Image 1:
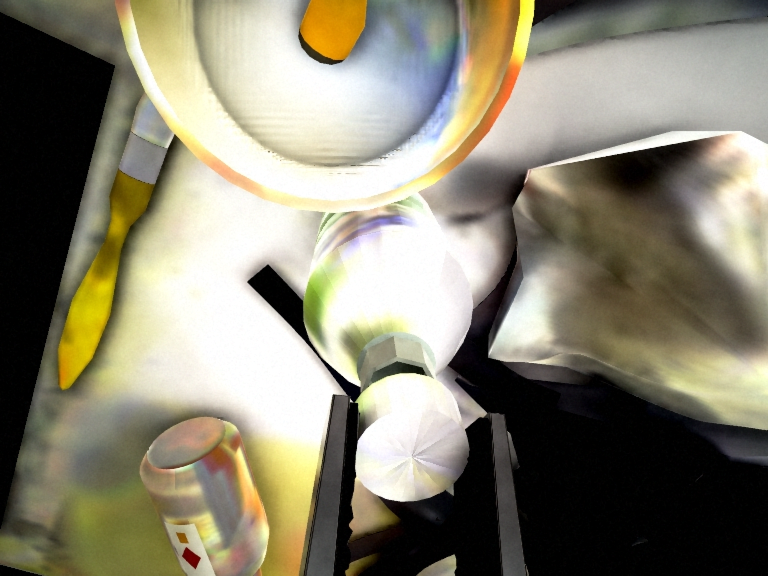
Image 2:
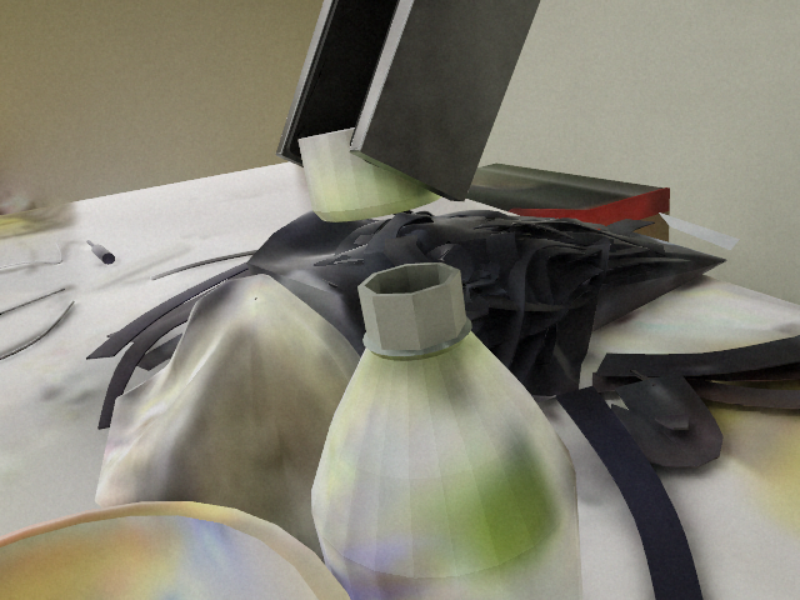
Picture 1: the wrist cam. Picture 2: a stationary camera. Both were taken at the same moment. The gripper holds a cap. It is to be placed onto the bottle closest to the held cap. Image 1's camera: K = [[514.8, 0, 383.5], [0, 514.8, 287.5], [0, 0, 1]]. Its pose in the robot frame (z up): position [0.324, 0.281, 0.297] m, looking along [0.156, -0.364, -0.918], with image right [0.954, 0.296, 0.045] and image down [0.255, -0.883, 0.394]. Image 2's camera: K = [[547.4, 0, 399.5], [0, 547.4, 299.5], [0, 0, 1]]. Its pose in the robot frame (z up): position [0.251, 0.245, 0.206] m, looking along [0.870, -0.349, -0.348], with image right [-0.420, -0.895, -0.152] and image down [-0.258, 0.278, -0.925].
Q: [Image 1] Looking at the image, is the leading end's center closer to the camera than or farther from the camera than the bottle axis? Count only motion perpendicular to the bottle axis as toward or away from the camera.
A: closer

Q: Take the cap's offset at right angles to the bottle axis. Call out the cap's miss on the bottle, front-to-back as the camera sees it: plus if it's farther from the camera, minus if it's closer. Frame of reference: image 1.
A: -4.5 mm

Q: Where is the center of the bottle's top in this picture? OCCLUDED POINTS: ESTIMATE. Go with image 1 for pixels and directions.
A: (399, 390)

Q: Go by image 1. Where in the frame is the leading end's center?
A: (403, 414)

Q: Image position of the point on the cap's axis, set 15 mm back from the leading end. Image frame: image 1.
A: (411, 453)

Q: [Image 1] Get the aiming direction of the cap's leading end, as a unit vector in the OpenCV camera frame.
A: [-0.09, -0.39, 0.92]

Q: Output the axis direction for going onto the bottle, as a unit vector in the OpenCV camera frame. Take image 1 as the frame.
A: [-0.04, -0.39, 0.92]

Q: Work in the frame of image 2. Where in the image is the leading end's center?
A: (381, 205)

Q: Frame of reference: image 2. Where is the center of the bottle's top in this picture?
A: (408, 278)

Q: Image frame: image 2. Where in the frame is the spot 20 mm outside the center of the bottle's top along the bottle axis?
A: (395, 190)

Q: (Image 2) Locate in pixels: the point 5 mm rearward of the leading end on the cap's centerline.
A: (377, 182)

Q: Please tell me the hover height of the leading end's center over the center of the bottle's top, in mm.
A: 17.8 mm

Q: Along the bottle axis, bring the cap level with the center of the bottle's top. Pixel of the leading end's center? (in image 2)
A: (395, 284)

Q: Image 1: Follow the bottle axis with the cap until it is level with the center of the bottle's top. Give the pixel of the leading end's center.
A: (398, 377)

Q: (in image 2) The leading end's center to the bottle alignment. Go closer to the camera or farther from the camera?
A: farther

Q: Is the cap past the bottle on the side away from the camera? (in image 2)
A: No
